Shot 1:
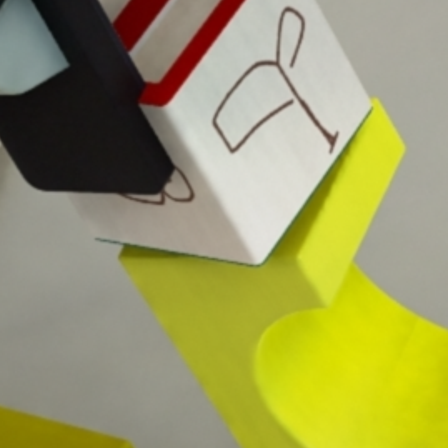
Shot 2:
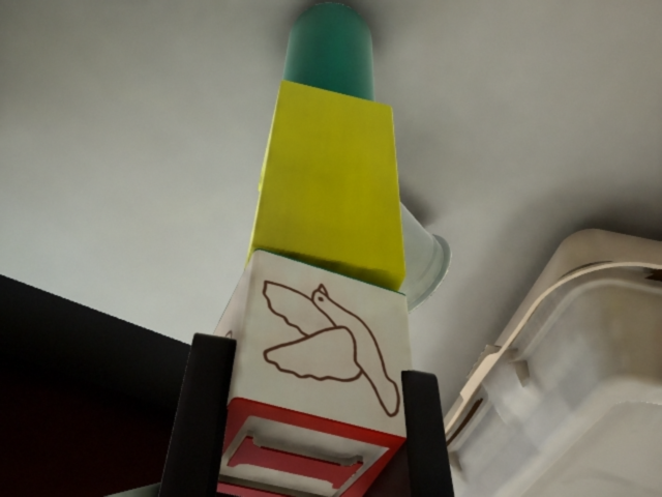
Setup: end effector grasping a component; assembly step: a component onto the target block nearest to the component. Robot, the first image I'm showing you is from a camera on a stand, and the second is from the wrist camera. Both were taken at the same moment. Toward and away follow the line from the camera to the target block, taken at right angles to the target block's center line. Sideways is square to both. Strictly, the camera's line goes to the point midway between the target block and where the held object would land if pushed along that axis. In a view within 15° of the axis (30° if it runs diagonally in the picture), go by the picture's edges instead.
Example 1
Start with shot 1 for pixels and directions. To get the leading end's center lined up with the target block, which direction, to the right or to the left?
right
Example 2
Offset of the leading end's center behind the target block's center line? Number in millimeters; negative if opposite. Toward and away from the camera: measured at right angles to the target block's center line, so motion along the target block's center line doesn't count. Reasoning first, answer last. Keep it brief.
Shot 1: leading end at (233, 172), target block at (246, 175)
Shot 2: leading end at (303, 319), target block at (313, 311)
Let g be the gap along the axis, d the offset away from shot 1's camera, and s the offset to the right in shot 1
s ≈ -1.3 mm
In shot 1 it looks 1.3 mm out along the axis: 0.8 g + 0.6 d = 1.3
In shot 2 it looks 1.7 mm out along the axis: 0.77 g - 0.35 d + 0.54 s = 1.7
Solving: g = 2.6 mm, d = -1.2 mm
Answer: -1.2
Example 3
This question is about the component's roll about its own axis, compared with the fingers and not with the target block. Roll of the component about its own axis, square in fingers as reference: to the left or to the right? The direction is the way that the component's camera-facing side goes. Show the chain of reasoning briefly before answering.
Across its leading end, its midline runs from (174, 254) to (290, 93)
Square in the fingers, that would run from (186, 255) to (279, 92)
So it's rolled about 7° to the left
Answer: left
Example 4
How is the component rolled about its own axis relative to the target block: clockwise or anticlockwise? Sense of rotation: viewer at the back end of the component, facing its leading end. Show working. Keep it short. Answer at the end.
Across its leading end, its midline runs from (174, 254) to (290, 93)
Matched to the target block, that would run from (189, 255) to (275, 92)
So it's rolled about 9° clockwise
Answer: clockwise
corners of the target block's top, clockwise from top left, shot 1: (198, 98), (380, 95), (298, 258), (112, 257)
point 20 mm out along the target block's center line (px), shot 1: (183, 70)
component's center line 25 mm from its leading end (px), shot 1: (154, 38)
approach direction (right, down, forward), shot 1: [0.39, 0.69, 0.61]
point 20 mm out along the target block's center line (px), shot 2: (308, 399)
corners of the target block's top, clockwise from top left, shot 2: (251, 245), (408, 275), (363, 365), (229, 342)
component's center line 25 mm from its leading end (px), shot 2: (296, 437)
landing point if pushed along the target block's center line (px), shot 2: (304, 309)
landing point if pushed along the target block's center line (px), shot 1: (241, 185)
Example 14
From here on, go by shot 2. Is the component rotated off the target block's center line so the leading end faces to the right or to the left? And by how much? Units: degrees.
0°
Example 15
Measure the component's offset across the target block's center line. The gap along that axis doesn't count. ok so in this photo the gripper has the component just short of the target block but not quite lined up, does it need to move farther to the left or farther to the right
farther to the right
